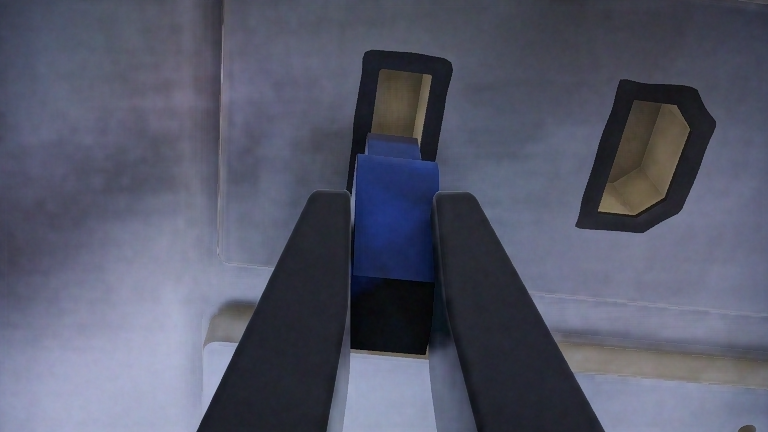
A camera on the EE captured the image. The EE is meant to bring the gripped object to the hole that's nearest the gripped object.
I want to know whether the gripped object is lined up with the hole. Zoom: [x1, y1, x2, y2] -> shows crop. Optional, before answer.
[220, 0, 630, 410]
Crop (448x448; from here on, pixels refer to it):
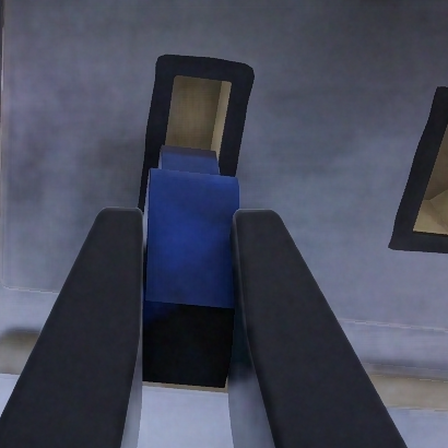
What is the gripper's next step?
Move the gripped object 0.002 m right and 0.005 m towards the camera. Then guide it straight in.
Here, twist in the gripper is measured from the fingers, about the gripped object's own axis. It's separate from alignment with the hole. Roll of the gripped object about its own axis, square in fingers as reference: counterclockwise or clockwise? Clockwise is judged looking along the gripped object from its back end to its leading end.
Clockwise
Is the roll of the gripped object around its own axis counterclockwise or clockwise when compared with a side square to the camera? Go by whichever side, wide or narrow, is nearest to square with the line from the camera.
Clockwise
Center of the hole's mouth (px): (192, 149)
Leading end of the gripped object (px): (178, 215)
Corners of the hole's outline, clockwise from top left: (173, 74), (233, 81), (209, 217), (154, 211)
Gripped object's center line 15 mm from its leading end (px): (182, 283)
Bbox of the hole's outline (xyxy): [154, 74, 233, 217]
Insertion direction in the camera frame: [-0.03, -0.50, 0.87]
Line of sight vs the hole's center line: 24 degrees
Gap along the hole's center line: 0.008 m
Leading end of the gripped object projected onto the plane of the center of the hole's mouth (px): (177, 185)
